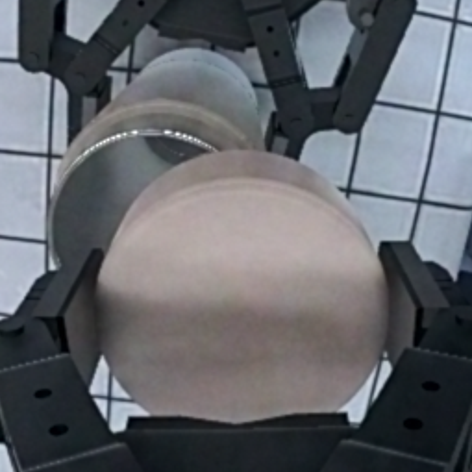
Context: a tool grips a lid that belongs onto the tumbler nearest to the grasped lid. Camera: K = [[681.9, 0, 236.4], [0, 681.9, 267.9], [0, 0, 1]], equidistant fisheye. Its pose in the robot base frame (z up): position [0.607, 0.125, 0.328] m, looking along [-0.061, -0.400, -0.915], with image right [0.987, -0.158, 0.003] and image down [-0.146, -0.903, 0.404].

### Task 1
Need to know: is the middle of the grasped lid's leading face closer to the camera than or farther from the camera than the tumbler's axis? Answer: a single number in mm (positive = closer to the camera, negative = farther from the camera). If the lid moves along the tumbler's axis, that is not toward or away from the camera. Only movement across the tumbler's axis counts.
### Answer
-3.5
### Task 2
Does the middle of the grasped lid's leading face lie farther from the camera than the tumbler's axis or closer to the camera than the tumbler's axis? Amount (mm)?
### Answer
farther, 3.5 mm
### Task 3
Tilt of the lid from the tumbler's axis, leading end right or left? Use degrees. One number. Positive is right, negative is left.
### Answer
0
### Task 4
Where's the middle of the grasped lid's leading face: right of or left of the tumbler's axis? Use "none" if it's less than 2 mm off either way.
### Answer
right
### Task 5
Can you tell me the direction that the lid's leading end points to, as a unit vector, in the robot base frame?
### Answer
[0.01, -0.01, -1.00]
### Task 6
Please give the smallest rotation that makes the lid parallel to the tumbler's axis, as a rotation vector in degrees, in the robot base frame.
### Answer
[1, 0, 0]
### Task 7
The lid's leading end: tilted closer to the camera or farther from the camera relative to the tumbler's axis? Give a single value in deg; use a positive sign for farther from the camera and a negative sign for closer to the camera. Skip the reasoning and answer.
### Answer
0
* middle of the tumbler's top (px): (153, 237)
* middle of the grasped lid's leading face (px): (241, 277)
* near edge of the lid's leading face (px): (261, 150)
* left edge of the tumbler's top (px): (44, 223)
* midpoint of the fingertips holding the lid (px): (241, 284)
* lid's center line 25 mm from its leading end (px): (241, 325)
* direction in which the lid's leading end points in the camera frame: [0.00, -0.40, 0.92]
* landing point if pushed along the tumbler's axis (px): (241, 261)
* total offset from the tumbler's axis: 23.1 mm
